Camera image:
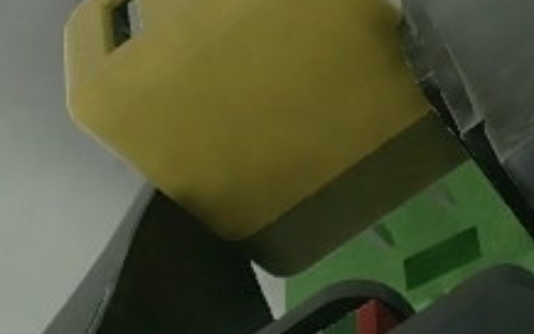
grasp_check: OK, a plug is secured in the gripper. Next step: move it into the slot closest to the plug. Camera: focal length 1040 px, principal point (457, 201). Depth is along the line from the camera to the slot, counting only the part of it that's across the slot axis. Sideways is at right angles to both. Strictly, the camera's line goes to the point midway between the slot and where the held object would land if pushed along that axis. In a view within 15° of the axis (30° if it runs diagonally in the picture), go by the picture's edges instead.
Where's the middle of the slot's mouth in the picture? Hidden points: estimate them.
(441, 258)
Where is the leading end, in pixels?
(420, 223)
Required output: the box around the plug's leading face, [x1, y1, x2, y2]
[383, 190, 459, 256]
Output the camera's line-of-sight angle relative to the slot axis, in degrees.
46°
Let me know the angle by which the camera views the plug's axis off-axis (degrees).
47°
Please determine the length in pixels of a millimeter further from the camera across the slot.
4.0
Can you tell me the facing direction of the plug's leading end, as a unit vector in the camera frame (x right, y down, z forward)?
[0.49, 0.53, 0.69]
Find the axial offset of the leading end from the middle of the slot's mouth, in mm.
8.8 mm
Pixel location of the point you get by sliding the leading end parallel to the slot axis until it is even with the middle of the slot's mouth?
(447, 249)
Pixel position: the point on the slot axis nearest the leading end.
(414, 232)
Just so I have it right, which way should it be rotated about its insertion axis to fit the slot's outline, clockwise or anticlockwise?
Clockwise
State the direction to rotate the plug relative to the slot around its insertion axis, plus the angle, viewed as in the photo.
clockwise, 11°
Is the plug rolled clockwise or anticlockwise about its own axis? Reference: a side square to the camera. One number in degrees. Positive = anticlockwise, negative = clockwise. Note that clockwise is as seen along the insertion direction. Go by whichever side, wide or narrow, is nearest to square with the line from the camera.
-16
